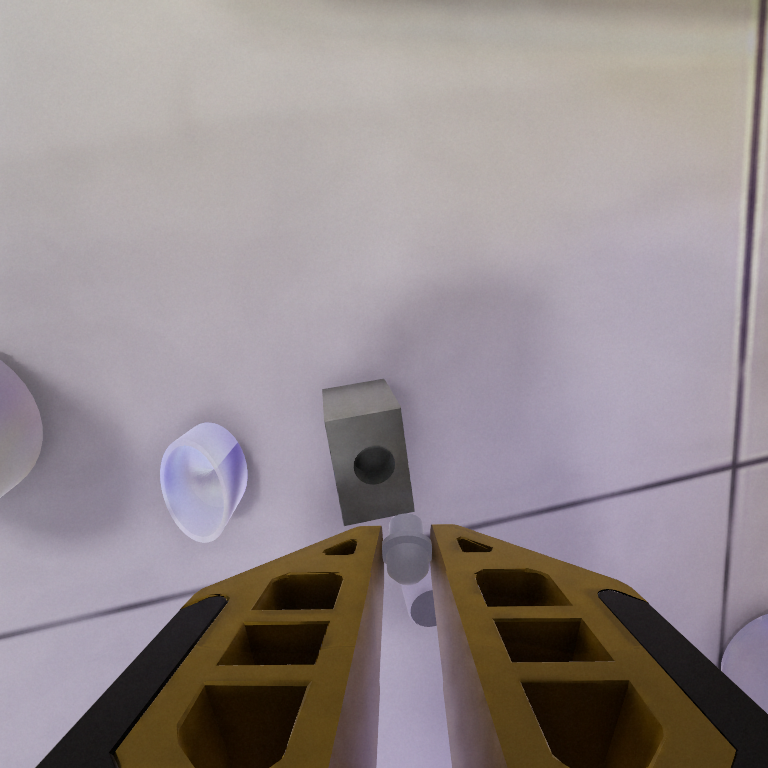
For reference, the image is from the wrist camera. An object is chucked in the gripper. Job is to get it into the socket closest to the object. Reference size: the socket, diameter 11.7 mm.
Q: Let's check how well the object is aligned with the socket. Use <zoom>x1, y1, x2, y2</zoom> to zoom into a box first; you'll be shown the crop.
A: <zoom>300, 400, 530, 630</zoom>
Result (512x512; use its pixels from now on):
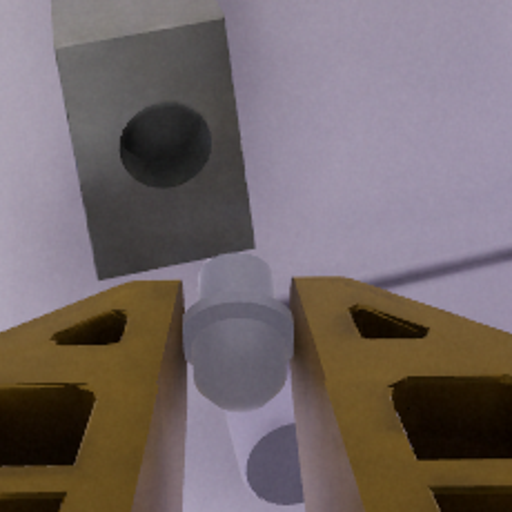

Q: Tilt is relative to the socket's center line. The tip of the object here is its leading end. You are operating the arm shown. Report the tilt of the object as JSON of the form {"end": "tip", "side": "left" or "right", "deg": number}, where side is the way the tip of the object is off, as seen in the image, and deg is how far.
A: {"end": "tip", "side": "right", "deg": 13}

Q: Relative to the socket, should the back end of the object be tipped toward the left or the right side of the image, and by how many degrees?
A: Toward the right side, 13 degrees

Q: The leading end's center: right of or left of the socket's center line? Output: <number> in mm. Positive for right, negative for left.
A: 3

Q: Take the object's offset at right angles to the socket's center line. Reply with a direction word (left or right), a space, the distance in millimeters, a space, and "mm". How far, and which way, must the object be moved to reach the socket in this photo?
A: left 3 mm

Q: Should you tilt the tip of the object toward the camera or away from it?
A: away

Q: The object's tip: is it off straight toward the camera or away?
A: Toward, by 14°.
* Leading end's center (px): (236, 278)
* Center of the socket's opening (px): (165, 145)
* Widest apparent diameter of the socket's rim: 93 px
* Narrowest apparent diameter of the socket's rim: 84 px
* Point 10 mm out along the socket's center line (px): (176, 182)
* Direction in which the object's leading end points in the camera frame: [0.01, -0.53, 0.85]
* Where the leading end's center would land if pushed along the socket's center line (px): (189, 144)
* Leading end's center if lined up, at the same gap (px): (205, 281)
